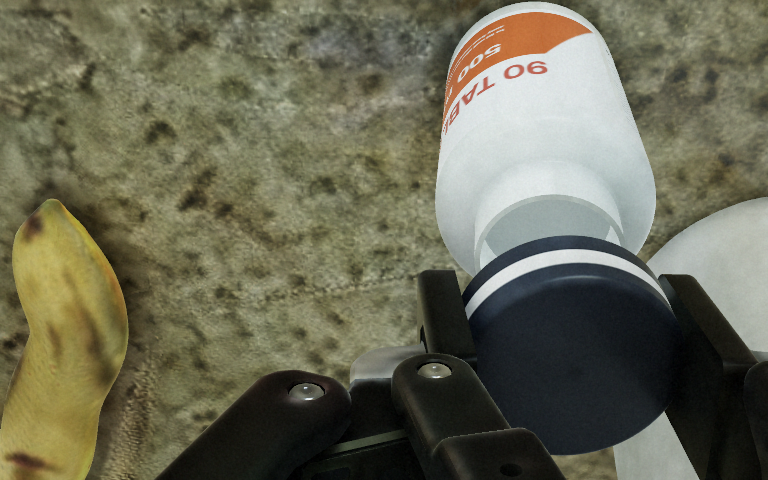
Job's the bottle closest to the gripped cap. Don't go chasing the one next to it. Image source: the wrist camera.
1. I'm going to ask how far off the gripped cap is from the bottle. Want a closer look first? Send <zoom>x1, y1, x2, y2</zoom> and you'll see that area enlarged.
<zoom>390, 150, 720, 480</zoom>
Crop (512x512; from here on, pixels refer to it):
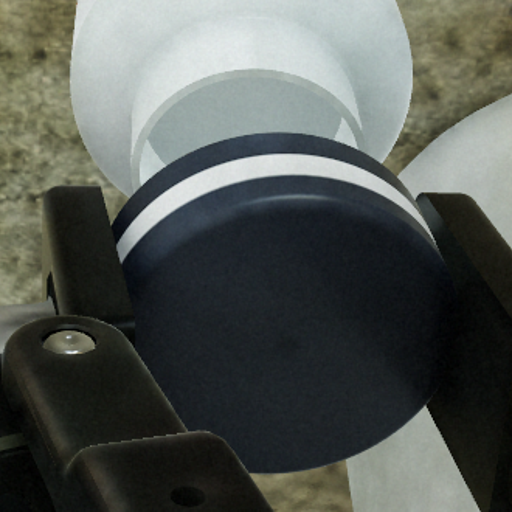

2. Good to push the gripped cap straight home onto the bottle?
No. Tilt the gripped cap's tail end 5° left, pivoting on its leading end. Then guide it straight on.
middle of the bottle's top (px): (248,171)
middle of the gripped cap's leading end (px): (261,272)
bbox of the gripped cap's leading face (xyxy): [97, 129, 428, 399]
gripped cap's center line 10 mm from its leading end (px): (276,323)
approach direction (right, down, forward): [0.10, -0.52, 0.85]
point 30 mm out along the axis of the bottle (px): (264,309)
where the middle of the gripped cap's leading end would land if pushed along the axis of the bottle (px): (249,171)
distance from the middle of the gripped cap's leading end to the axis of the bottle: 0 mm
